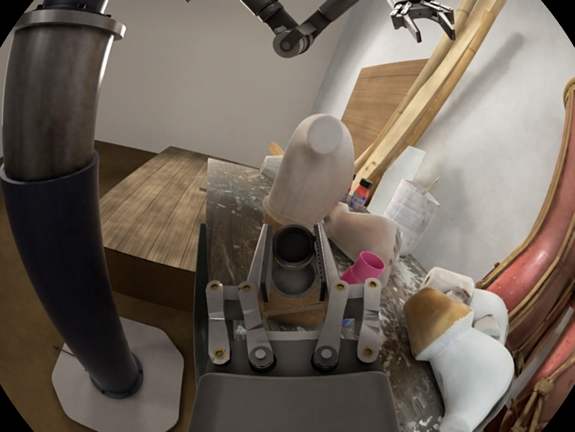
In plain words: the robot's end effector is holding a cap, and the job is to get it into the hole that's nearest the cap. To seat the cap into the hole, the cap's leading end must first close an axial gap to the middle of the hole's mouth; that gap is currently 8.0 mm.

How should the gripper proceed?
Tilt the cap's tail end 9° further from the camera, pivoting on its leading end. Shift the cap 4 mm to the left and 18 mm nearer to the camera. Then push it straight in.
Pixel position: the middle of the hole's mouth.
x=293, y=273
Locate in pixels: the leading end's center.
x=293, y=250
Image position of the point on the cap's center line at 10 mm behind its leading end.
x=293, y=247
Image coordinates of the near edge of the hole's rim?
x=297, y=294
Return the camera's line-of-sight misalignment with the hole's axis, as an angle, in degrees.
19°
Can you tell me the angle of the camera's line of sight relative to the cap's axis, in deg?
16°
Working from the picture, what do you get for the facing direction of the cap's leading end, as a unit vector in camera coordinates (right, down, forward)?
[0.04, 0.42, 0.91]
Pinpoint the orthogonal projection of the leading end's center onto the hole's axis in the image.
x=292, y=270
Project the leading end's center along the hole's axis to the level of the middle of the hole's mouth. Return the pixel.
x=294, y=254
